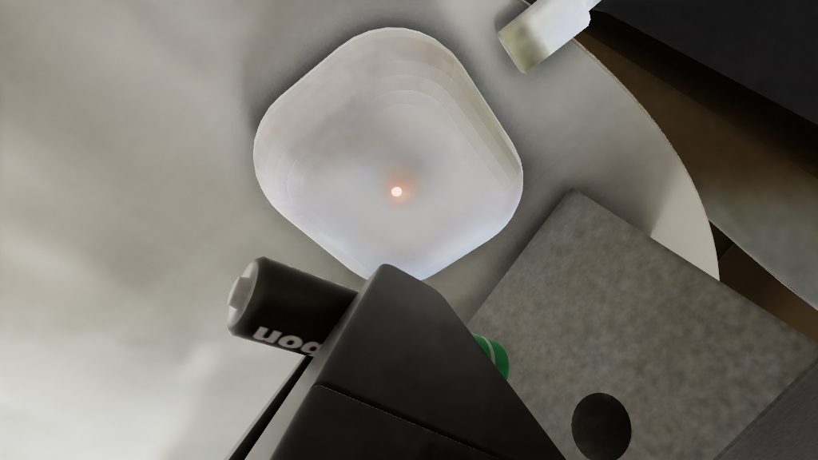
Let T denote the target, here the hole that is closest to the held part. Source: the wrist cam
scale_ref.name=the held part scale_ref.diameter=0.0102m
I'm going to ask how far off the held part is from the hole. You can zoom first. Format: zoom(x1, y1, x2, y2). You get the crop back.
zoom(460, 210, 710, 460)
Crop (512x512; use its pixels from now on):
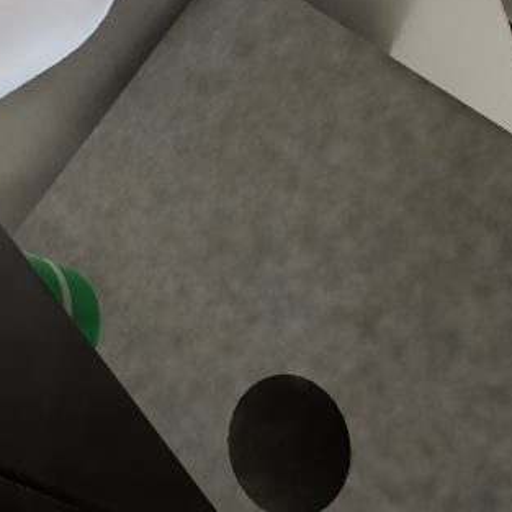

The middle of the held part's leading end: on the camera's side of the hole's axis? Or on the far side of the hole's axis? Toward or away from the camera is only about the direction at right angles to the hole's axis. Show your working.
Leading end at (58, 330), hole at (286, 444)
Gap along the axis ≈ 31.8 mm
Pushed straight in, it lands at (284, 406)
Its miss has a component of 8.2 px away from the camera
Scale that way ≈ 9.49 px/mm
Offset = 8.2 / 9.49 = 0.9 mm
Answer: Far side

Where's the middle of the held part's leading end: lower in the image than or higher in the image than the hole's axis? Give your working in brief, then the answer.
Leading end at (58, 330), hole at (286, 444)
Gap along the axis ≈ 31.8 mm
Pushed straight in, it lands at (284, 406)
Its miss has a component of 35.7 px up in the image
Scale that way ≈ 10.63 px/mm
Offset = 35.7 / 10.63 = 3.4 mm
Answer: Higher

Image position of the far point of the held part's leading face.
(17, 319)

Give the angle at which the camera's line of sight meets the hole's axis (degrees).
33 deg

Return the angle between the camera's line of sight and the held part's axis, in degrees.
46 deg

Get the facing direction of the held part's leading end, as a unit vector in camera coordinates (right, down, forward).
[0.79, 0.37, 0.49]

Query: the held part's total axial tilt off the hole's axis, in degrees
1 deg
